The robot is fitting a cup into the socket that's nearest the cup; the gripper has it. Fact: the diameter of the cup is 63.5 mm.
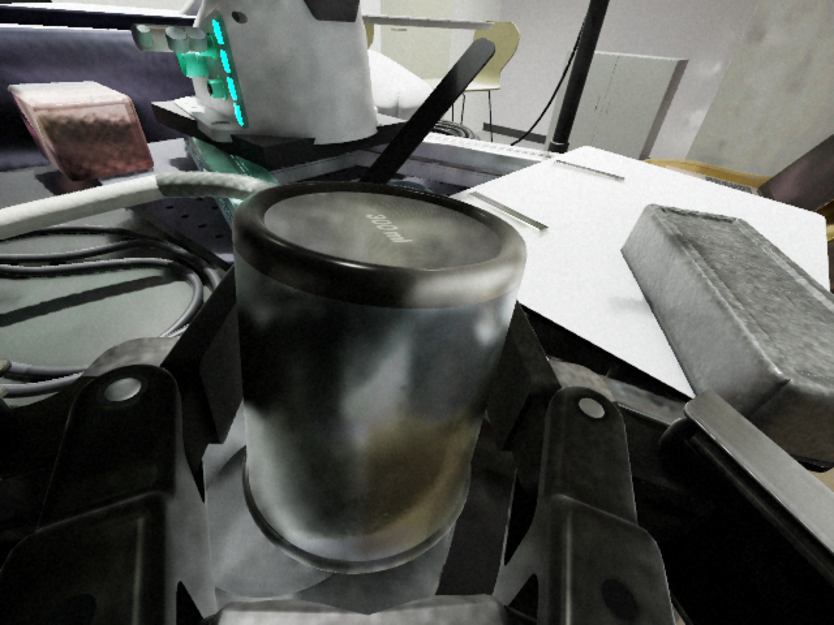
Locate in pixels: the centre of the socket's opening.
[292, 472]

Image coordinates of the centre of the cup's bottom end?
[362, 453]

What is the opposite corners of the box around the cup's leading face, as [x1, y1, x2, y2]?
[243, 379, 469, 574]

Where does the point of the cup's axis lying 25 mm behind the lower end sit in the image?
[369, 388]

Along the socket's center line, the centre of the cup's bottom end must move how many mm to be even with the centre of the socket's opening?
19 mm

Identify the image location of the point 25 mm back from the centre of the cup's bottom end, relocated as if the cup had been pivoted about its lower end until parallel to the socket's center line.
[359, 398]

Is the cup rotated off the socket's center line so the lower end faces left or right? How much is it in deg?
7° left

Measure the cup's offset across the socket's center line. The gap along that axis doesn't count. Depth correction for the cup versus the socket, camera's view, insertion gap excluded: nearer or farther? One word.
farther

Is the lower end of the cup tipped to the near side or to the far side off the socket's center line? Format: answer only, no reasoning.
near side

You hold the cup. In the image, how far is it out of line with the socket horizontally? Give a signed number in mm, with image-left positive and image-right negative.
-21 mm

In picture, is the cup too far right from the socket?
Yes
